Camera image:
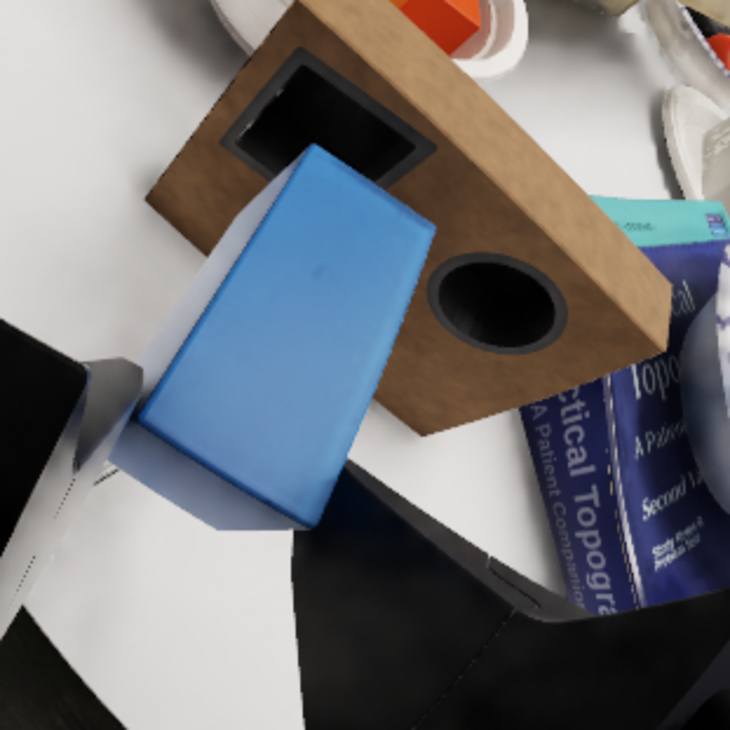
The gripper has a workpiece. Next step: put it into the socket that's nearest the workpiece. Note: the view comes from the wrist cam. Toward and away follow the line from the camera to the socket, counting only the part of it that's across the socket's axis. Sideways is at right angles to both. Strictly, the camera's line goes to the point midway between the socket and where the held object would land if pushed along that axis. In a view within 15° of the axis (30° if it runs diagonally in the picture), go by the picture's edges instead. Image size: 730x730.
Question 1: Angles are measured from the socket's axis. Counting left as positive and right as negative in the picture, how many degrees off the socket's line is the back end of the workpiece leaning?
-4°
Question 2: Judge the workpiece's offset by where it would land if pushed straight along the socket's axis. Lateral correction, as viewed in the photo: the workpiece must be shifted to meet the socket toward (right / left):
Left
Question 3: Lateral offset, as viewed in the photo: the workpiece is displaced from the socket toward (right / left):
Right
